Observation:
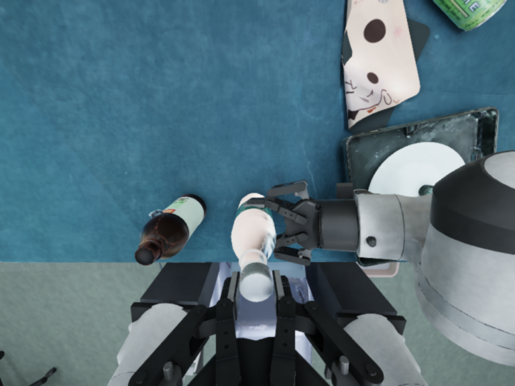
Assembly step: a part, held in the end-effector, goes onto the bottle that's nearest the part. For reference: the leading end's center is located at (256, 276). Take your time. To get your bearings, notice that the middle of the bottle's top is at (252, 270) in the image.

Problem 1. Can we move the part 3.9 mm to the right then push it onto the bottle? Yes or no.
No. That move goes the wrong way. Shift the part 3.9 mm to the left. Then slide it straight on.

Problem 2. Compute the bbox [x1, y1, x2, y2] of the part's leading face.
[240, 262, 272, 290]

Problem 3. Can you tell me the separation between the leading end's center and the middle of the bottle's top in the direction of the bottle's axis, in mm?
10.6 mm

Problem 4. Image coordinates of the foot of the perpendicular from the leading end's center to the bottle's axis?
(252, 276)

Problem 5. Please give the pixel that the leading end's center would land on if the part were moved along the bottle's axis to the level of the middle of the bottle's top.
(256, 269)
